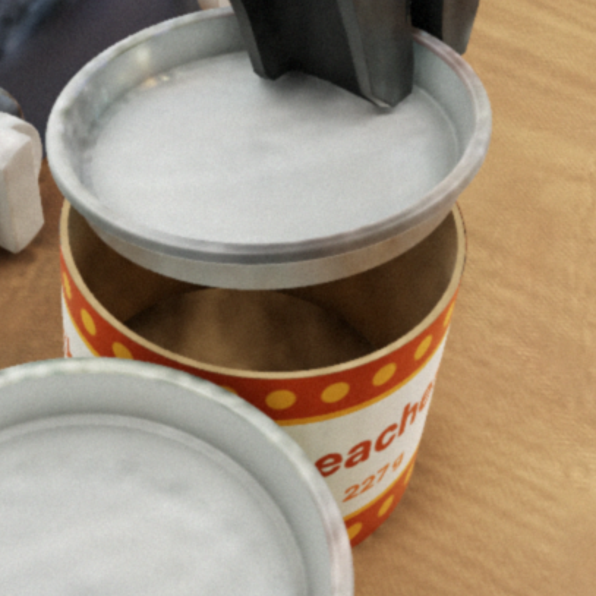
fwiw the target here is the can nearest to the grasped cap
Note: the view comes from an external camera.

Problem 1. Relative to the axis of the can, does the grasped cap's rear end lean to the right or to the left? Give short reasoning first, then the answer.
Lower end at (267, 162)
10 mm back along its center line: (264, 109)
If it were straight, that would be at (272, 113)
The difference has a component of 8.1 px to the left
At about 6.69 px/mm, that's 8.1 / 6.69 = 1.2 mm
Its rear end leans asin(1.2 / 10) = 7° that way, so its lower end points to the right
Answer: Left
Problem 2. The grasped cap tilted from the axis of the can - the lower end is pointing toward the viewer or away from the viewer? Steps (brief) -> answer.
If it were straight, the grasped cap would be seen about 48° from end-on
It's seen about 54° from end-on
Its rear end leans 54 - 48 = 6° away from the viewer, so its lower end points toward the viewer
Answer: Toward
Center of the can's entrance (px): (261, 224)
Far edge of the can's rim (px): (273, 98)
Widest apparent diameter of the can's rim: 390 px
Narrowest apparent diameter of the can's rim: 274 px
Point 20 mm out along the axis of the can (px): (270, 131)
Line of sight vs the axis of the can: 45 degrees
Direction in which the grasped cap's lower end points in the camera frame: [0.10, 0.78, 0.61]
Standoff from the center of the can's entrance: 14.5 mm
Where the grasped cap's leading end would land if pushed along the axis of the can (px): (261, 229)
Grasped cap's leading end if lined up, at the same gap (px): (267, 157)
